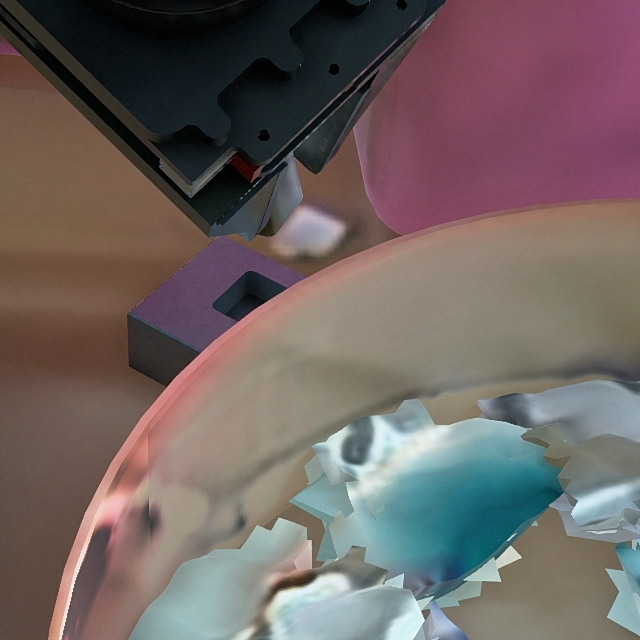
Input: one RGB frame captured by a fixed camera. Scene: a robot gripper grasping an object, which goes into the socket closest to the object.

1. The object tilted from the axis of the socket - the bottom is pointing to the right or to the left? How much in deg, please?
right, 13°
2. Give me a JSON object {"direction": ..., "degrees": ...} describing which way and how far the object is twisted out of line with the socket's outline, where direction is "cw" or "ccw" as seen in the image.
{"direction": "ccw", "degrees": 3}
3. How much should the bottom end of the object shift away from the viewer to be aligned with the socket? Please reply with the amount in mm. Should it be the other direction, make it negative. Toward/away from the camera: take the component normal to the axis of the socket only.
-0.6
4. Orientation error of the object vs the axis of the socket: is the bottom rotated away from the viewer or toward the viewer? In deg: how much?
toward, 4°
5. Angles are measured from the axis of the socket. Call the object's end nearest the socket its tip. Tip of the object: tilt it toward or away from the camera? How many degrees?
Away, 4°
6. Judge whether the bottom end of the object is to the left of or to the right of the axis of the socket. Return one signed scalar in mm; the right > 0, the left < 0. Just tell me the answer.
-2.9
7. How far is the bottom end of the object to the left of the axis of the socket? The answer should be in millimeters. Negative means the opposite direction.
2.9
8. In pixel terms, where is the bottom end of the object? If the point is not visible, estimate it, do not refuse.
(256, 209)
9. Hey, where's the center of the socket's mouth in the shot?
(262, 304)
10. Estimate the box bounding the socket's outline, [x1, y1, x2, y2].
[207, 268, 315, 340]
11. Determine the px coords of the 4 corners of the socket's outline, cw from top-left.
(207, 306), (249, 268), (315, 301), (274, 340)
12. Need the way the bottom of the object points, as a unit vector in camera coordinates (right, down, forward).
[0.16, 0.77, 0.62]
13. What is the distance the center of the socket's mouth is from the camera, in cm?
41.6 cm
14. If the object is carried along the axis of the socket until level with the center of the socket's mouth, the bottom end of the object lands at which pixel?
(252, 302)
